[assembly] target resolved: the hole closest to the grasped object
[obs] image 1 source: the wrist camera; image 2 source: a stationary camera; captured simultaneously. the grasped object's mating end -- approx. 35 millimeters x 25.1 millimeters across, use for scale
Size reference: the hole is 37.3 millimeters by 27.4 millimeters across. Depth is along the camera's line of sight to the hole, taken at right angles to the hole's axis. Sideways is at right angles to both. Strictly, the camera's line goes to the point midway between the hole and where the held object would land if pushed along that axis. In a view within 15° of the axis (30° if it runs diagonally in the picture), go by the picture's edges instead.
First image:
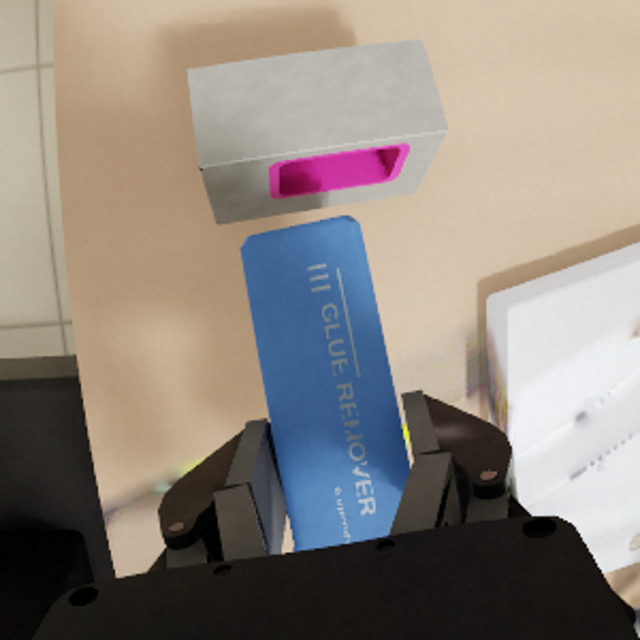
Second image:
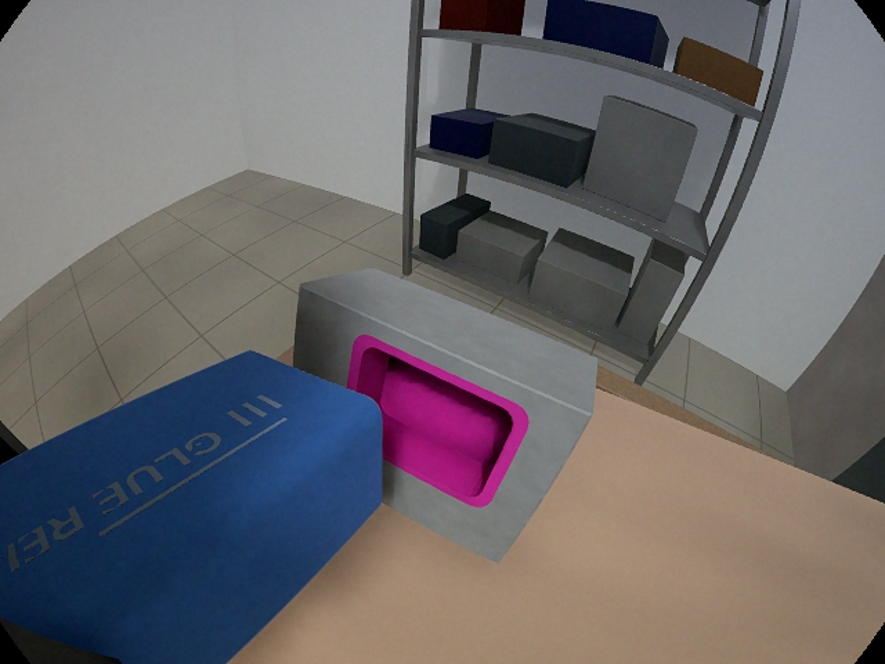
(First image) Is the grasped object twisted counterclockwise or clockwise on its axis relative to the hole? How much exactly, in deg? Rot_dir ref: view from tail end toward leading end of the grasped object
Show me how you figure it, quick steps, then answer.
Across its leading end, its midline runs from (248, 245) to (356, 222)
Matched to the hole, that would run from (247, 243) to (356, 225)
So it's rolled about 10° counterclockwise
Answer: counterclockwise, 10°

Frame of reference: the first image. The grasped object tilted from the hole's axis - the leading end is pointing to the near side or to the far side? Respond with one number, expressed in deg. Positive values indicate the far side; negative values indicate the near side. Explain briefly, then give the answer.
If it were straight, the grasped object would be seen about 73° from end-on
It's seen about 74° from end-on
Its tail end leans 74 - 73 = 1° to the far side, so its leading end points to the near side
Answer: -1

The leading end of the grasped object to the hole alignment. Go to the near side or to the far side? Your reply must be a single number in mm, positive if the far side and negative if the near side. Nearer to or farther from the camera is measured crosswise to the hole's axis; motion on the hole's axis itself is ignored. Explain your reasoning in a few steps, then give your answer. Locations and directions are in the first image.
The first image: leading end at (302, 234), hole at (337, 172)
The second image: leading end at (316, 422), hole at (421, 426)
Let g be the gap along the axis, d the offset away from the first image's camera, and s the offset to the right in the first image
s ≈ -14.3 mm
In the first image it looks 15.8 mm out along the axis: 0.93 g + 0.36 d + 0.01 s = 15.8
In the second image it looks -15.1 mm across the axis (right is positive): 0.48 d + 0.88 s = -15.1
Solving: g = 19.2 mm, d = -5.2 mm
Answer: 5.2
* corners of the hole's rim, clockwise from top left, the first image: (278, 164), (402, 146), (388, 179), (279, 196)
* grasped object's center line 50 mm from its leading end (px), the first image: (334, 401)
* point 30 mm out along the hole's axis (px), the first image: (356, 263)
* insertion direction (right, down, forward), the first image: [-0.19, -0.95, 0.25]
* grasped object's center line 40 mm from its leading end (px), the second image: (143, 539)
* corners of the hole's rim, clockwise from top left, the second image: (364, 341), (518, 414), (476, 502), (349, 432)
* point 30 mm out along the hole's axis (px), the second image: (340, 507)
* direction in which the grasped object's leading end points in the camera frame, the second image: [0.41, -0.27, 0.87]
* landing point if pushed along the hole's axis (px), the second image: (370, 385)
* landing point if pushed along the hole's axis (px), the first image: (291, 175)
